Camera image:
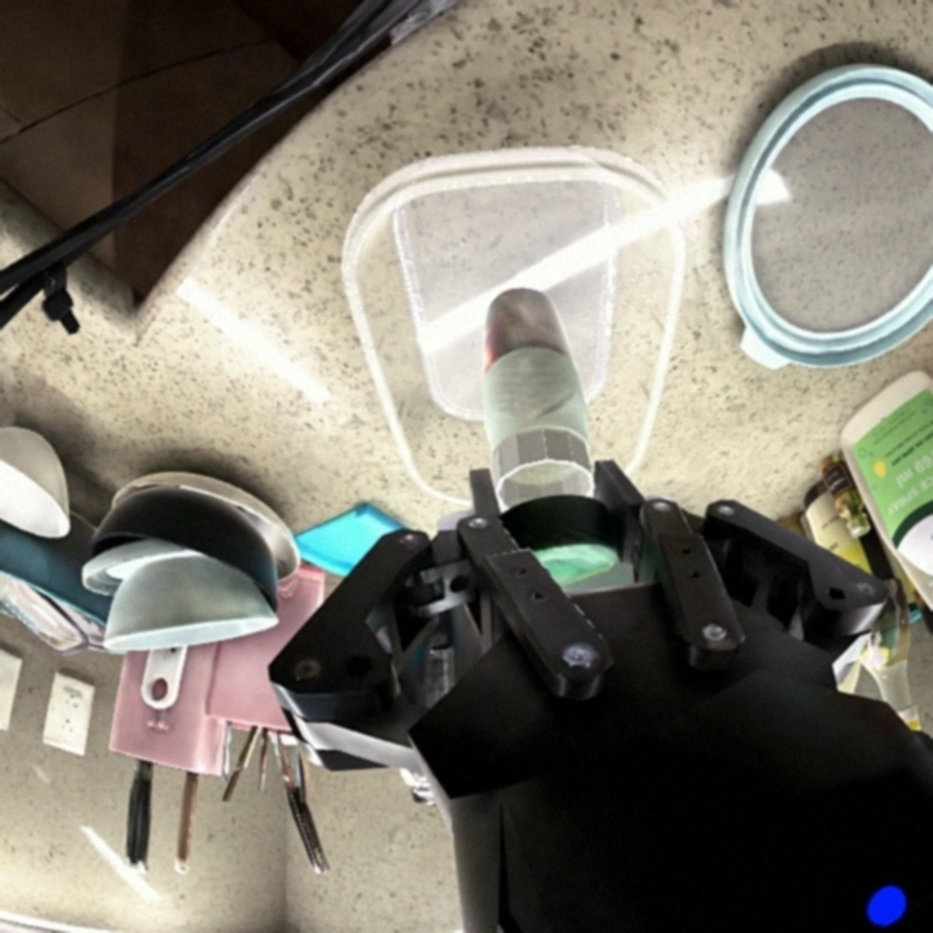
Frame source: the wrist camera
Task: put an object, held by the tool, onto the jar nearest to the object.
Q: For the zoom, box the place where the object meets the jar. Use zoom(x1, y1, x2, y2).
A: zoom(480, 440, 650, 610)
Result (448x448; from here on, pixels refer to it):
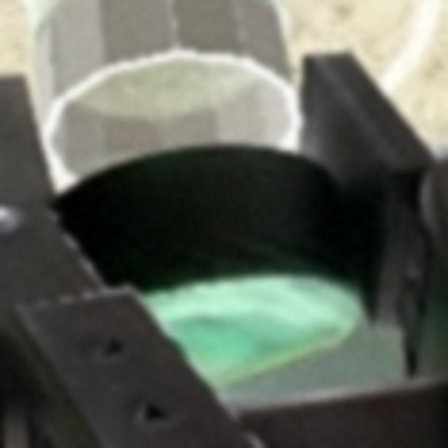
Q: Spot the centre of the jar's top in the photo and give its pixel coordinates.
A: (172, 133)
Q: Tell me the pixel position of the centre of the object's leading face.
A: (184, 220)
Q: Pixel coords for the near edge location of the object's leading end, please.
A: (176, 144)
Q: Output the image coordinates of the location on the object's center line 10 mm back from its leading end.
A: (196, 291)
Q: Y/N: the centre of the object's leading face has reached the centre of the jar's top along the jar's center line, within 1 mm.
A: no
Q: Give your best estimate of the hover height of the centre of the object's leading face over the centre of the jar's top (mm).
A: 13.5
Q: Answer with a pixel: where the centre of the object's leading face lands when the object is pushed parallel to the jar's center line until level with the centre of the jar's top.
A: (173, 134)
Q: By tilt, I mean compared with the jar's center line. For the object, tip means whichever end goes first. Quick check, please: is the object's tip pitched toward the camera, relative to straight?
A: Yes
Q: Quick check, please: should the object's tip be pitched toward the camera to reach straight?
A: No
